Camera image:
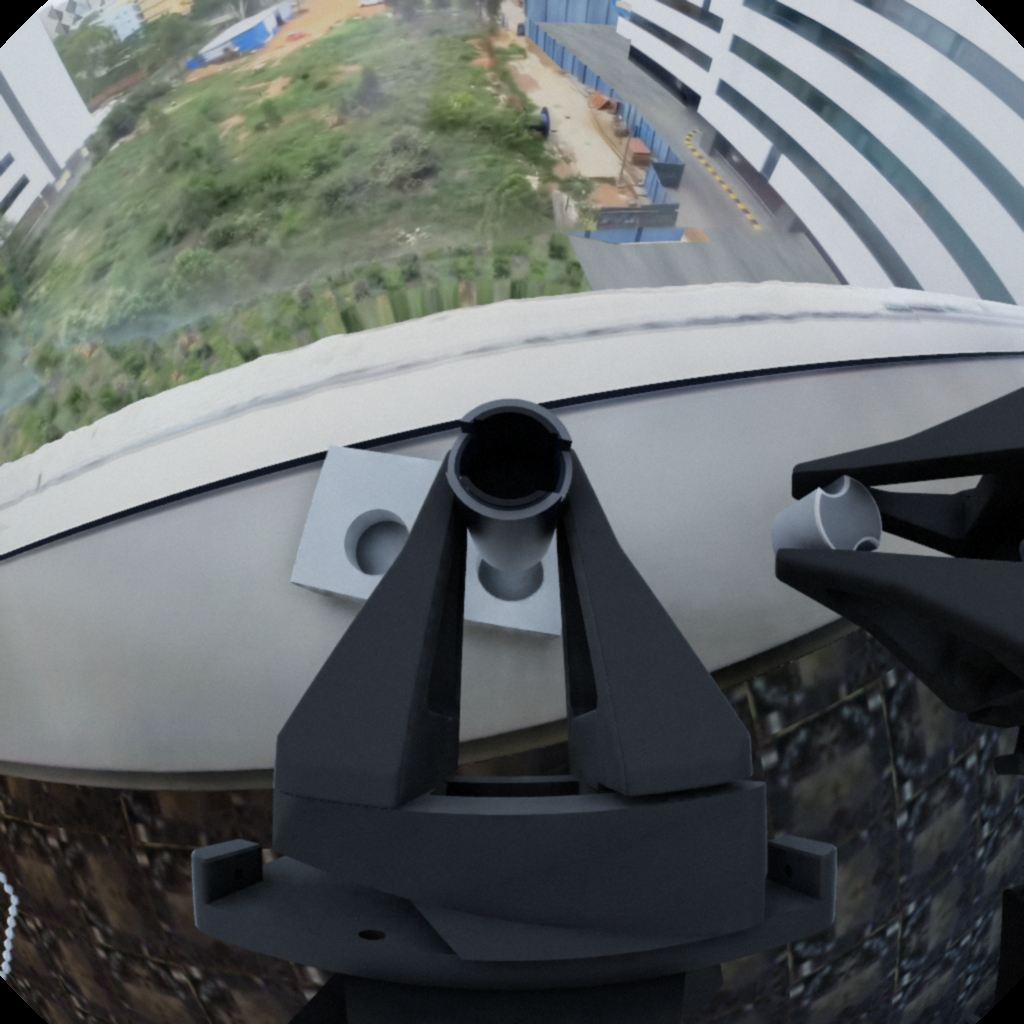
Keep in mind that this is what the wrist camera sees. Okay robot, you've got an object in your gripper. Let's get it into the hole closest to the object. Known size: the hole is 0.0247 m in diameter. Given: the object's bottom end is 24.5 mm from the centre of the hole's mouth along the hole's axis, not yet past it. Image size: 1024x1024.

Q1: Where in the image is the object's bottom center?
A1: (512, 533)

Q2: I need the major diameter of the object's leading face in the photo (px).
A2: 78

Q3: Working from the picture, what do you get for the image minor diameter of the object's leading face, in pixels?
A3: 76

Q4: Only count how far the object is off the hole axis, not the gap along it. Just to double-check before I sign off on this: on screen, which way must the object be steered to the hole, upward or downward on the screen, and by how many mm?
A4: Downward, 5.1 mm

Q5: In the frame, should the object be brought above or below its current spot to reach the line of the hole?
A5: Below

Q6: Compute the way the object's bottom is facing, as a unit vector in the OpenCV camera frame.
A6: [0.01, 0.27, 0.96]

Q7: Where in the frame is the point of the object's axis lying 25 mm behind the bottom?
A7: (511, 510)

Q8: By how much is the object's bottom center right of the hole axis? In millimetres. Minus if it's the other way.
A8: -0.1

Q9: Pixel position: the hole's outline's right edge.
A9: (546, 566)

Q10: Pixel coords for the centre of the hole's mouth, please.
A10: (511, 566)

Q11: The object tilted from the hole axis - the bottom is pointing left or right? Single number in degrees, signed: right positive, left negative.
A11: 1

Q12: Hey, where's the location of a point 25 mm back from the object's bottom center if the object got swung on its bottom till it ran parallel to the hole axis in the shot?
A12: (514, 507)

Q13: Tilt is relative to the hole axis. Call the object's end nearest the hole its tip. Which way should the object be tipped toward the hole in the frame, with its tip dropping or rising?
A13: dropping

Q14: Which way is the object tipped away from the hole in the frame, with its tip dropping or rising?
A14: rising

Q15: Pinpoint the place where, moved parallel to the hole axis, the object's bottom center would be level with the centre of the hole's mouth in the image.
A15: (511, 551)
